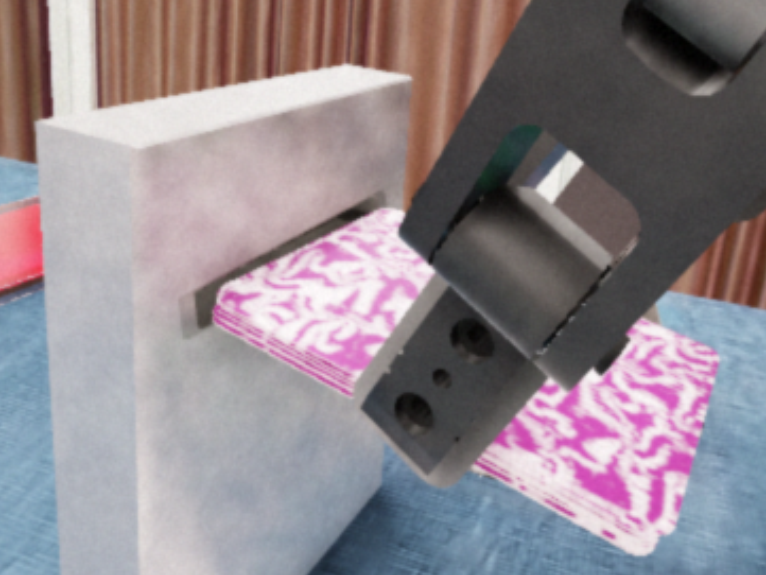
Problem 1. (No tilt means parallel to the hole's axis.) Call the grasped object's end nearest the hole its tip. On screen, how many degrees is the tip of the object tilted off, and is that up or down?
9°, up
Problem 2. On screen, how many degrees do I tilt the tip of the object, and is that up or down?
9°, down
